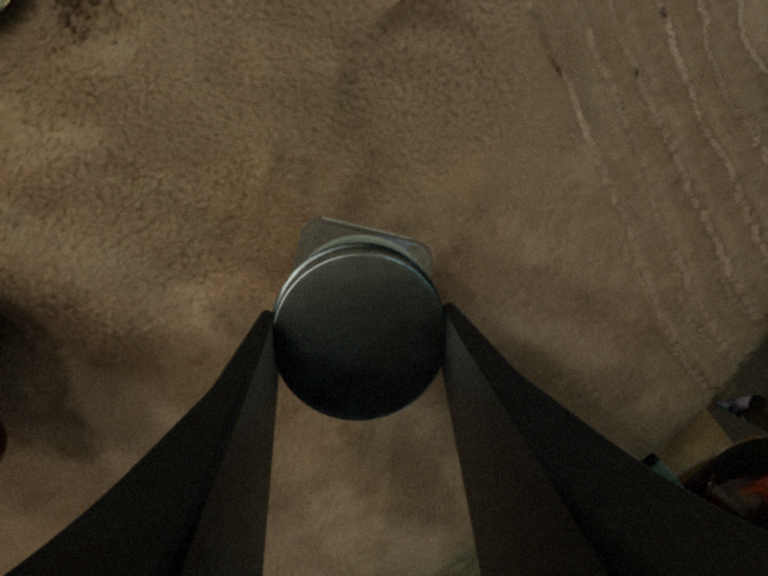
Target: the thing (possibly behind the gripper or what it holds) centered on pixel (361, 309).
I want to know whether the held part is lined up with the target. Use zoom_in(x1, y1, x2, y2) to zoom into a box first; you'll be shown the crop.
zoom_in(220, 210, 520, 510)
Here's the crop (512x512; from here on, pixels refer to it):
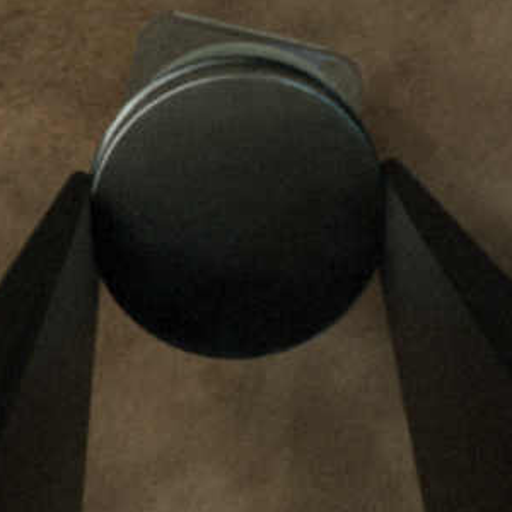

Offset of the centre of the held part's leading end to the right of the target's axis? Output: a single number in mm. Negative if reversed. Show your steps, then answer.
Leading end at (236, 200), target at (242, 168)
Gap along the axis ≈ 4.7 mm
Pushed straight on, it lands at (234, 194)
Its miss has a component of 7.3 px to the left
Scale that way ≈ 6.49 px/mm
Offset = 7.3 / 6.49 = 1.1 mm
=> -1.1

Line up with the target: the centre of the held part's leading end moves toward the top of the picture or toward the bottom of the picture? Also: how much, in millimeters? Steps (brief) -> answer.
Leading end at (236, 200), target at (242, 168)
Gap along the axis ≈ 4.7 mm
Pushed straight on, it lands at (234, 194)
Its miss has a component of 25.1 px toward the bottom of the picture
Scale that way ≈ 6.39 px/mm
Offset = 25.1 / 6.39 = 3.9 mm
=> up, 3.9 mm

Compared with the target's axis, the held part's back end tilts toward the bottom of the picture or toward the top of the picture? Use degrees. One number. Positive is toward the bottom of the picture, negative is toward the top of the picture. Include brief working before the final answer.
Leading end at (236, 200)
10 mm back along its center line: (239, 221)
If it were straight, that would be at (241, 215)
The difference has a component of 5.7 px toward the bottom of the picture
At about 7.06 px/mm, that's 5.7 / 7.06 = 0.8 mm
Its back end leans asin(0.8 / 10) = 5° that way, so its leading end points toward the top of the picture
=> 5
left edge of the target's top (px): (113, 171)
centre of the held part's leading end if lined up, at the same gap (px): (244, 174)
